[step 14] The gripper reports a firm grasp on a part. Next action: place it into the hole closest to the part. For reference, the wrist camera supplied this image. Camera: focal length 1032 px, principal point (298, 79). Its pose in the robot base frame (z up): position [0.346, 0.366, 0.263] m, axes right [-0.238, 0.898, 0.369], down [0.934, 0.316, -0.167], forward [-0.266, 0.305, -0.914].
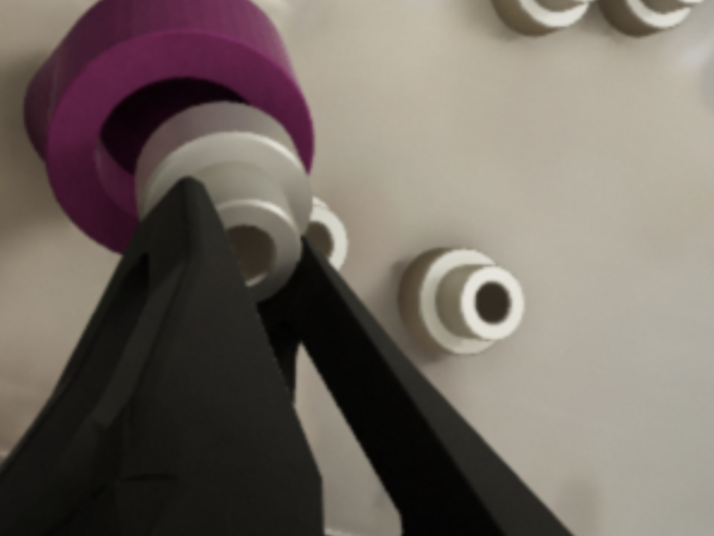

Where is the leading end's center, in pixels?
(218, 177)
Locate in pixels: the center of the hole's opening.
(182, 154)
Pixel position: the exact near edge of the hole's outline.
(171, 77)
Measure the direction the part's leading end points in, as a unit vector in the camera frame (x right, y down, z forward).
[-0.20, -0.39, 0.90]
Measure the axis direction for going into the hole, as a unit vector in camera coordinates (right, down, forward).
[-0.16, -0.42, 0.89]
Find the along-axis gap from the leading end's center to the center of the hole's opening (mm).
10.7
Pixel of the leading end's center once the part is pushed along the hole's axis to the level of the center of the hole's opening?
(213, 147)
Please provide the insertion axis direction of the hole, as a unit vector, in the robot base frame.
[-0.60, 0.00, -0.80]
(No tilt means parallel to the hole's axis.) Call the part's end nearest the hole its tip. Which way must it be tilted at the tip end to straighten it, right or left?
right
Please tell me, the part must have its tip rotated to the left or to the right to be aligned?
To the right.
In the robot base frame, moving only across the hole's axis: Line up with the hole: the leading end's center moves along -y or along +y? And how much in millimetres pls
4.8 mm -y
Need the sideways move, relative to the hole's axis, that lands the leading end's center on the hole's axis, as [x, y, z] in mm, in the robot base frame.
[2.6, -4.8, -1.9]
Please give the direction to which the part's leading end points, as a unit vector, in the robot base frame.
[-0.56, -0.03, -0.83]
